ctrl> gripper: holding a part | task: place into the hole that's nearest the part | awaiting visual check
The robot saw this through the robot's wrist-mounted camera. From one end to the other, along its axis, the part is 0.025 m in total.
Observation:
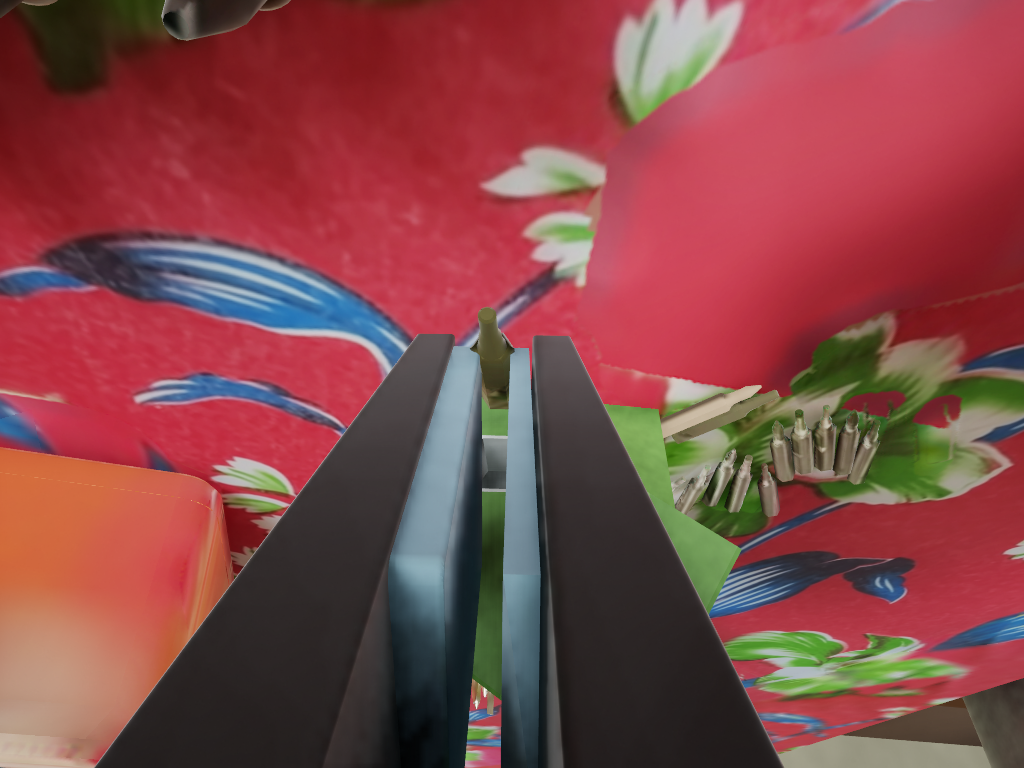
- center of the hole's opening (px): [500, 463]
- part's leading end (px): [499, 396]
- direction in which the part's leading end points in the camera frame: [0.03, 0.33, 0.94]
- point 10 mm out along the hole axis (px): [497, 437]
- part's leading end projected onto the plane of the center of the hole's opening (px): [503, 439]
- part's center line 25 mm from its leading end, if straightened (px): [489, 282]
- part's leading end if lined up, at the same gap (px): [495, 423]
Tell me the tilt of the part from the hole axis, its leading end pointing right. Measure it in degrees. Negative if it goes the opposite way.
1.2
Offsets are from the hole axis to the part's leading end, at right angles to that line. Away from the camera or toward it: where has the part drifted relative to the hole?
Away from it
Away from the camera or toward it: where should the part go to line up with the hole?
Toward it
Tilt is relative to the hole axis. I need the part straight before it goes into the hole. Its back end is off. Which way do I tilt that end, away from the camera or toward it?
Away from the camera.
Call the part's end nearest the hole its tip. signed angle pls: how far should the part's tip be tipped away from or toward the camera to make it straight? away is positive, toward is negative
-7.8°
